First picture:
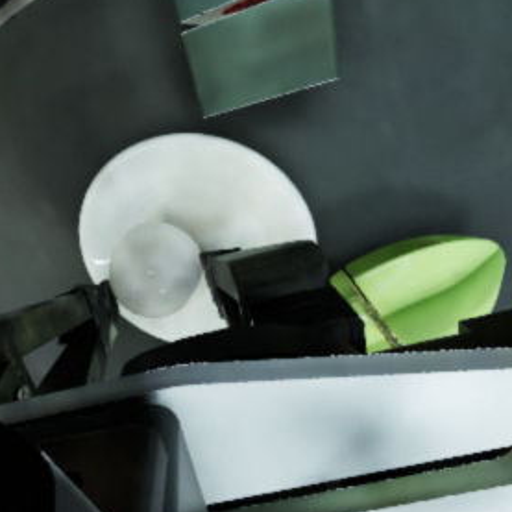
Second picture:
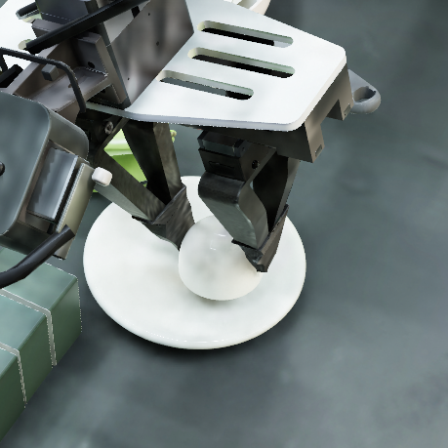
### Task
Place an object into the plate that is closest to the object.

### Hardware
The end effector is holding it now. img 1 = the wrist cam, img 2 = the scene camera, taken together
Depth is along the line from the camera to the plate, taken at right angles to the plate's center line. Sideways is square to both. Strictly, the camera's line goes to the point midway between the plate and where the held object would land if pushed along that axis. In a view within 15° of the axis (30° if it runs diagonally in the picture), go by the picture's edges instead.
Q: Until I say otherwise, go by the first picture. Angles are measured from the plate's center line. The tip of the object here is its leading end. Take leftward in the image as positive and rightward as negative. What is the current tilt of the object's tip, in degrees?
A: 2°
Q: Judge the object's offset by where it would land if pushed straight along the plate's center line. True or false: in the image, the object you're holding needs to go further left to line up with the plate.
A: False
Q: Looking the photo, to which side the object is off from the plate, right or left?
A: Left
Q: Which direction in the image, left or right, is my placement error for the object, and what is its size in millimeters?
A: Left, 11.1 mm
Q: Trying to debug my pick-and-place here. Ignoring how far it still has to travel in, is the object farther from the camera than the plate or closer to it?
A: Farther
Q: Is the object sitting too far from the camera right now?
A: Yes
